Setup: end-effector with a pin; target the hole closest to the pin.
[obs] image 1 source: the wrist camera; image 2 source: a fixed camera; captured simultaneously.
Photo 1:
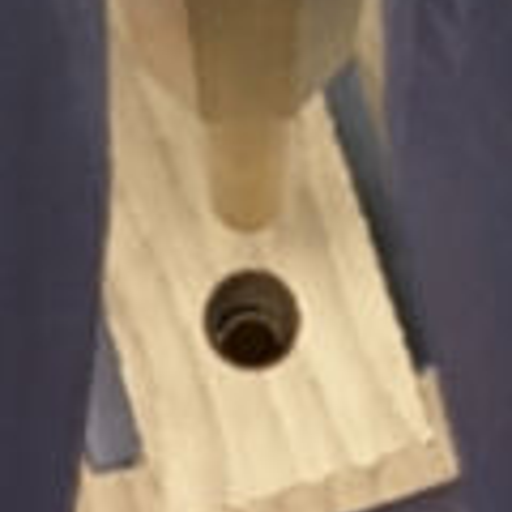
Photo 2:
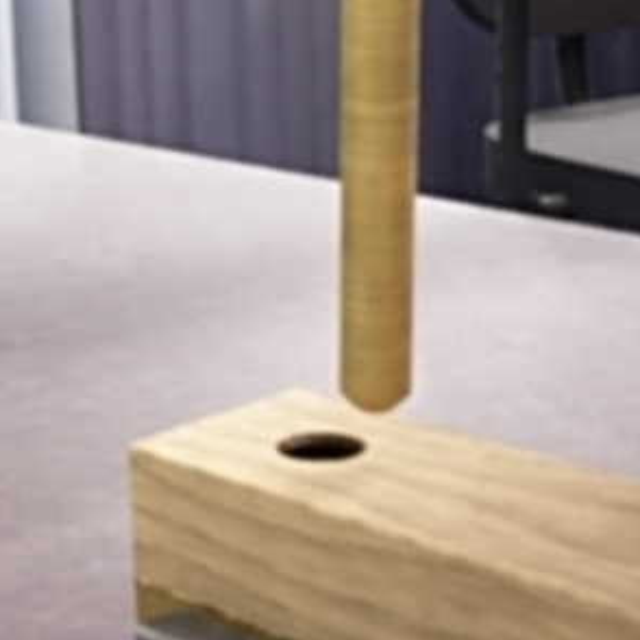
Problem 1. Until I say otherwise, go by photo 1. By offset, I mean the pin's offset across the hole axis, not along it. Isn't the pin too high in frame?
Yes

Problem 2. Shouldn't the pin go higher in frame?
No

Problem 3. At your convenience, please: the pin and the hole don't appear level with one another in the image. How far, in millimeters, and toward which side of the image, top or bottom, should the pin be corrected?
Toward the bottom, 8.6 mm

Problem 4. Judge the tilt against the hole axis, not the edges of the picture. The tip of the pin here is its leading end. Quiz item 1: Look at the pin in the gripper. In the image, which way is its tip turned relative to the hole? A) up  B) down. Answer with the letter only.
B

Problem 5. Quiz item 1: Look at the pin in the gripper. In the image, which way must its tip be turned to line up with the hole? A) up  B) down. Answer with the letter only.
A
